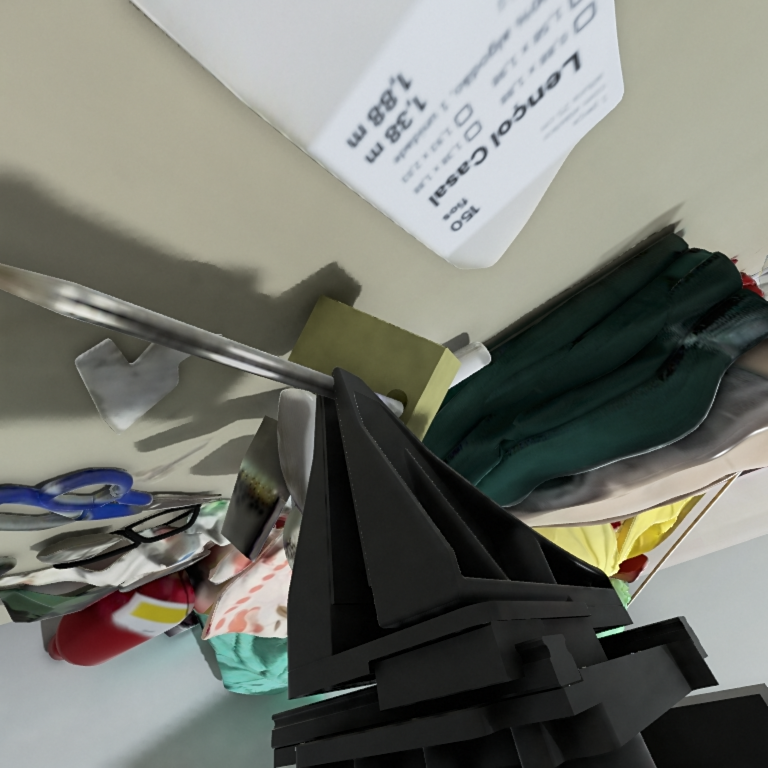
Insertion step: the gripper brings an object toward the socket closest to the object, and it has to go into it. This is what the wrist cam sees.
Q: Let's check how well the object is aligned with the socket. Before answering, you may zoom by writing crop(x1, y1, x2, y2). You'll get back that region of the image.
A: crop(340, 350, 440, 450)
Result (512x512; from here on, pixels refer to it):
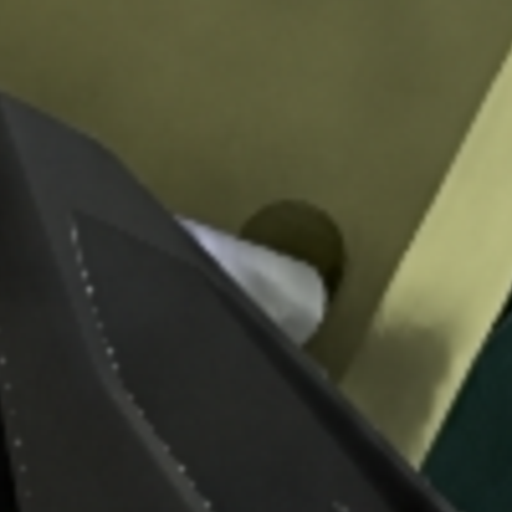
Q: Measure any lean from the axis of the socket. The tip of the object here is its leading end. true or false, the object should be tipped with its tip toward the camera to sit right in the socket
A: false
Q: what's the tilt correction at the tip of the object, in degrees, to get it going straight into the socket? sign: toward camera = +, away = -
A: -19°
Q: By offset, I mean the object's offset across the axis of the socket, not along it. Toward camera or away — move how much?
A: 2.8 mm away from the camera.
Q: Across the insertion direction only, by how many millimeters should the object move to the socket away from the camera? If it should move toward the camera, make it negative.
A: +2.8 mm
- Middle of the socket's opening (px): [287, 261]
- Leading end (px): [290, 305]
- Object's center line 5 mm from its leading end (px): [249, 291]
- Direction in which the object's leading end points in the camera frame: [0.67, 0.26, 0.70]
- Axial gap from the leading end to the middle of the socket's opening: 2.7 mm
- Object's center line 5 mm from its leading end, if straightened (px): [266, 297]
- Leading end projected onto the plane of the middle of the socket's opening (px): [303, 309]
